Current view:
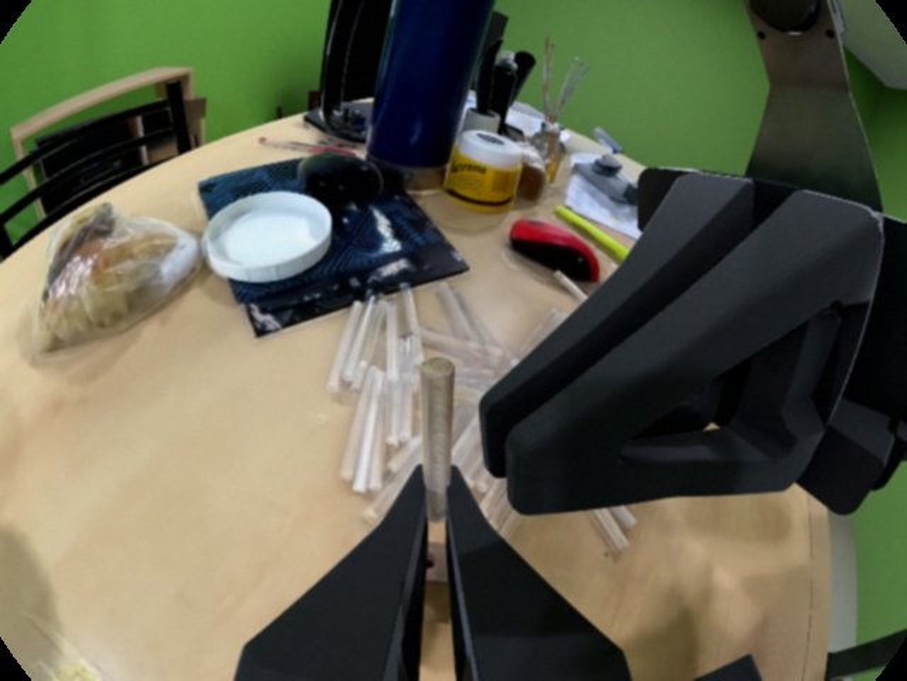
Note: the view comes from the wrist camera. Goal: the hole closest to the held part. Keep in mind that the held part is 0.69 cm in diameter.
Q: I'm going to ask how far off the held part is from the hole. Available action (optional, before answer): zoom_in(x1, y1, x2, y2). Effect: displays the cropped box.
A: zoom_in(320, 400, 520, 600)
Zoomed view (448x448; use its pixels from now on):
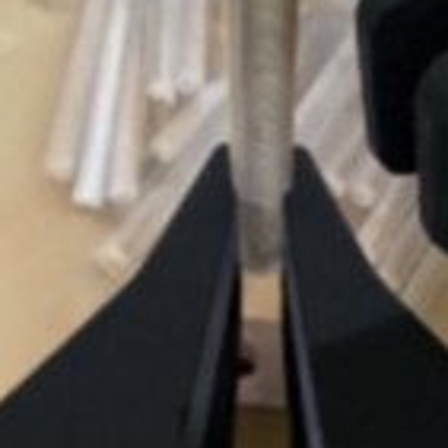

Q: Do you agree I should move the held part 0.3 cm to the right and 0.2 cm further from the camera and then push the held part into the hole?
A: Not yet. That move goes the wrong way. Swing the held part's tail end 3° to the right and 10° further from the camera, pivoting on its leading end. Move the held part 0.3 cm to the left and 0.2 cm further from the camera. Then push it straight in.

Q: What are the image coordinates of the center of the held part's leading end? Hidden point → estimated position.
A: (262, 255)

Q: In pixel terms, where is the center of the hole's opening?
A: (235, 358)

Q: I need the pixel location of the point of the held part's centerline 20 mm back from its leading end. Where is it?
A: (262, 165)

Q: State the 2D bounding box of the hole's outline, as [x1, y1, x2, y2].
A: [210, 338, 260, 378]

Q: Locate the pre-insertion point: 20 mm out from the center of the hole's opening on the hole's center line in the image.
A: (239, 281)

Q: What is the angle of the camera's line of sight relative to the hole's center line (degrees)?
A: 33°

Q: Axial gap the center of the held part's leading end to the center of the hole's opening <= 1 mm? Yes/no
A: No

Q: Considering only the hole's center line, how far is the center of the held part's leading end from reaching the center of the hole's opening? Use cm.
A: 2.8 cm

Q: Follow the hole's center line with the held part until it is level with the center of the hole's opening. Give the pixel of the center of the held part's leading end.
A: (253, 369)
